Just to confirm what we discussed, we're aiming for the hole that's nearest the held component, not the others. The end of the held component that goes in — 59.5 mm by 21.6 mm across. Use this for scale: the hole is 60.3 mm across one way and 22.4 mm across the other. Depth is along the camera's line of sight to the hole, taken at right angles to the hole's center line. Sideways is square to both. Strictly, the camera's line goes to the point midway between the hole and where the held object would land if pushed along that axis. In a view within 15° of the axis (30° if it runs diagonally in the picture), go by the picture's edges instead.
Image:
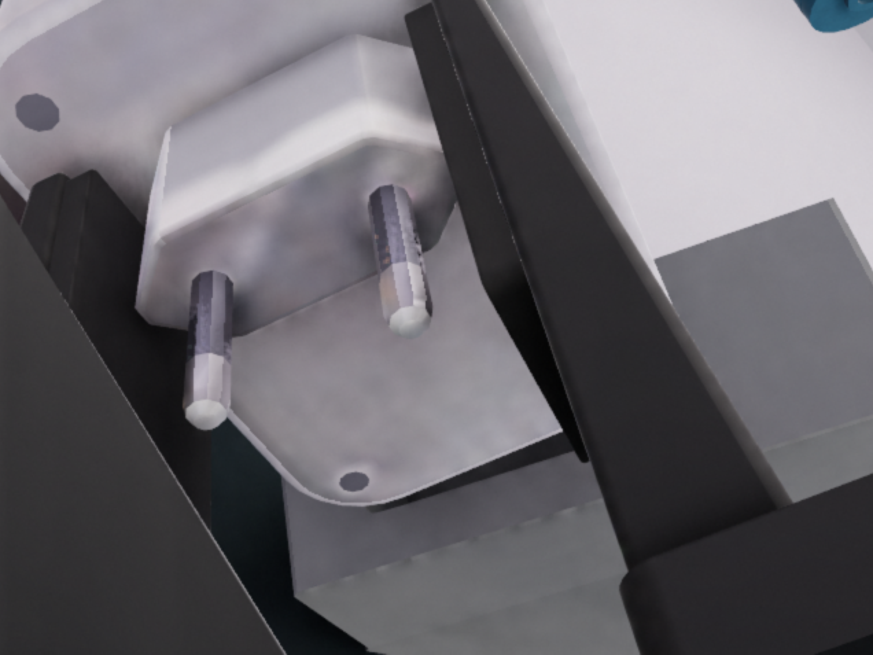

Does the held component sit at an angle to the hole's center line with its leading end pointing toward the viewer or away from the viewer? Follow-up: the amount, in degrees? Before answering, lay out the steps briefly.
If it were straight, the held component would be seen about 30° from end-on
It's seen about 45° from end-on
Its tail end leans 45 - 30 = 15° away from the viewer, so its leading end points toward the viewer
So: toward, 15 degrees

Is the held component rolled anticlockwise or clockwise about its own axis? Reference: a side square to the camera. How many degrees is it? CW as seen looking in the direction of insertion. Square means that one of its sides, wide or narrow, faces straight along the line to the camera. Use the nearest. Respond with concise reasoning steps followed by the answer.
Across its leading end, its midline runs from (365, 464) to (636, 349)
Square to the camera, that would run from (372, 489) to (622, 327)
So it's rolled about 14° clockwise
So: clockwise, 14 degrees

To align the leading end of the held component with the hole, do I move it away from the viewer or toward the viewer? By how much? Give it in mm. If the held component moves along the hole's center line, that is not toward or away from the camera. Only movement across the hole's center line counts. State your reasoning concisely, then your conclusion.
Leading end at (497, 408), hole at (508, 413)
Gap along the axis ≈ 30.5 mm
Pushed straight in, it lands at (542, 483)
Its miss has a component of 77.6 px toward the viewer
Scale that way ≈ 4.96 px/mm
Offset = 77.6 / 4.96 = 15.6 mm
So: away, 15.6 mm

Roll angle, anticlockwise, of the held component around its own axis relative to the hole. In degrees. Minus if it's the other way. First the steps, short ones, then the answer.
Across its leading end, its midline runs from (365, 464) to (636, 349)
Matched to the hole, that would run from (365, 459) to (638, 353)
So it's rolled about 2° anticlockwise
So: 2

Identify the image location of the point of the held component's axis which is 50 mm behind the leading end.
(338, 163)

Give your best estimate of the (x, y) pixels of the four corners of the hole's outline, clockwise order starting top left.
(349, 412), (647, 312), (685, 415), (366, 516)

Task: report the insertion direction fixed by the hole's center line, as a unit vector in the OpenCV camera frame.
[0.31, 0.50, 0.81]

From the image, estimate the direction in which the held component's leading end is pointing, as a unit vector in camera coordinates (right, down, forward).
[0.42, 0.65, 0.64]

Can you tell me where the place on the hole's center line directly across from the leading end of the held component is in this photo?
(460, 332)

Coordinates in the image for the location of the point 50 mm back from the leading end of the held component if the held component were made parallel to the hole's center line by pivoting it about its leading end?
(382, 215)

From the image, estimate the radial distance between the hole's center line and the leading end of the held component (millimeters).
15.7 mm
